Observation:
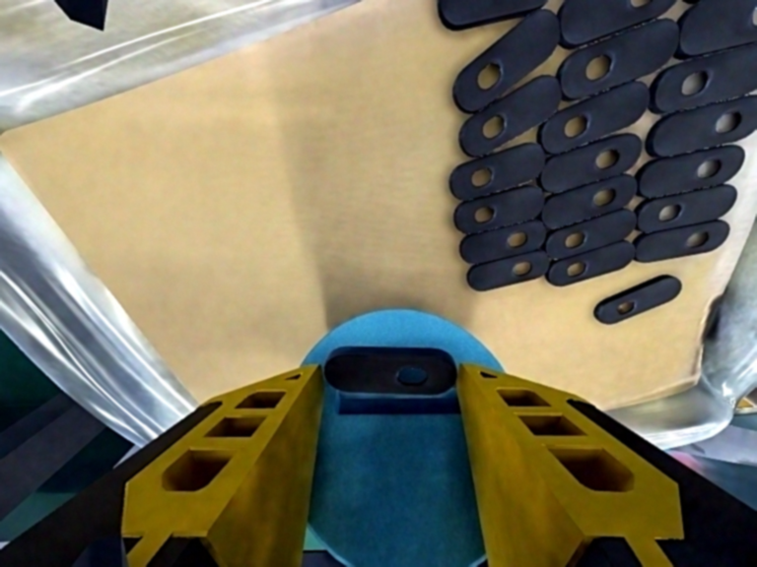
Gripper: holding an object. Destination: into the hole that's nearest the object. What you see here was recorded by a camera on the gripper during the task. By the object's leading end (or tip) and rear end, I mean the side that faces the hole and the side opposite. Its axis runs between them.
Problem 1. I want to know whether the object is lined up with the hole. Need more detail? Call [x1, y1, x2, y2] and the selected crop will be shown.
[230, 220, 550, 540]
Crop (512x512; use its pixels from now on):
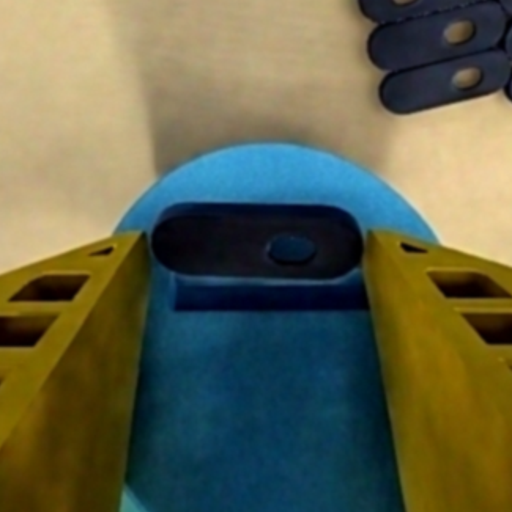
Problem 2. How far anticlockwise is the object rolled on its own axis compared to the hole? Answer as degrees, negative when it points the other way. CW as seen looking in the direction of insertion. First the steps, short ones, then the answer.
Across its leading end, its midline runs from (173, 271) to (339, 276)
Matched to the hole, that would run from (172, 273) to (339, 273)
So it's rolled about 2° clockwise
=> -2
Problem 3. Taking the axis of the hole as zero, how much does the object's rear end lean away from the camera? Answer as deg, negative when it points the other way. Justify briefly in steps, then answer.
If it were straight, the object would be seen about 21° from end-on
It's seen about 41° from end-on
Its rear end leans 41 - 21 = 20° further from the camera, so its leading end points nearer to the camera
=> 20
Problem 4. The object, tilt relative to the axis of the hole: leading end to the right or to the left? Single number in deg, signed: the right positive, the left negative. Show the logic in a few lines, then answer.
Leading end at (255, 273)
10 mm back along its center line: (255, 243)
If it were straight, that would be at (255, 257)
The difference has a component of 0.7 px to the left
At about 4.32 px/mm, that's 0.7 / 4.32 = 0.2 mm
Its rear end leans asin(0.2 / 10) = 1° that way, so its leading end points to the right
=> 1
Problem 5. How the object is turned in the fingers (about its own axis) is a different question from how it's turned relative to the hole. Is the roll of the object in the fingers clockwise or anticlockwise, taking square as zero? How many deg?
1 degree clockwise
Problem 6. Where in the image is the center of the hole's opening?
(273, 289)
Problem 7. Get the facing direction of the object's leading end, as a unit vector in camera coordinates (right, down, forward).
[0.02, 0.91, 0.42]
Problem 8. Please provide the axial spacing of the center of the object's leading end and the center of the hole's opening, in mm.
9.9
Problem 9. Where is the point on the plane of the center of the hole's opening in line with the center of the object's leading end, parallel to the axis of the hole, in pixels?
(255, 288)
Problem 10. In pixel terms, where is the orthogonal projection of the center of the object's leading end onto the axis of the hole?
(274, 274)
